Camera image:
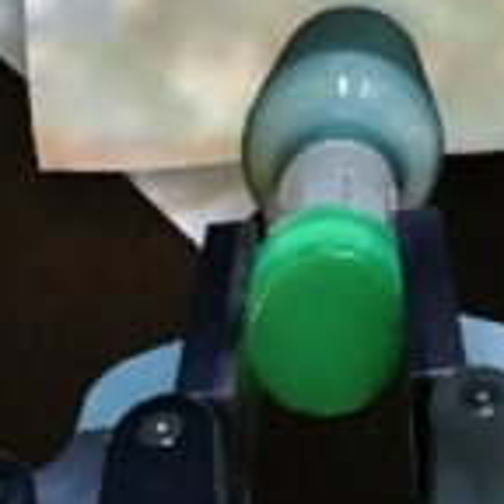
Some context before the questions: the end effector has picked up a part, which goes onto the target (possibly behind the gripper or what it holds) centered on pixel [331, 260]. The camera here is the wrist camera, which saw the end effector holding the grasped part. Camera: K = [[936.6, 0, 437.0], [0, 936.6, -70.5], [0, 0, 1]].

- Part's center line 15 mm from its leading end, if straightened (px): (327, 320)
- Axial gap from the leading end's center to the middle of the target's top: 2.0 mm
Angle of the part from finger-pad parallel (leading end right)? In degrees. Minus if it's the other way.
1.4
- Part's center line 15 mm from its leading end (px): (327, 320)
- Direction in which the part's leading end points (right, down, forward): [-0.08, -0.03, 1.00]
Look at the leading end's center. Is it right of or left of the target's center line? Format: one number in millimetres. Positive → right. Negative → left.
0.2
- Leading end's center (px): (330, 279)
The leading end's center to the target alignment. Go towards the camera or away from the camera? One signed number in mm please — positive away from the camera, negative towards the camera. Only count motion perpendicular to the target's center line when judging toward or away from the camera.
-2.4
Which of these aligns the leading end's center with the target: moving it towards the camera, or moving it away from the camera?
Towards
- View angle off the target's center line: 21.2°
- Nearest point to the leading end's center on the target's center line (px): (330, 264)
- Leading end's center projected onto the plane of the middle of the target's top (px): (331, 274)
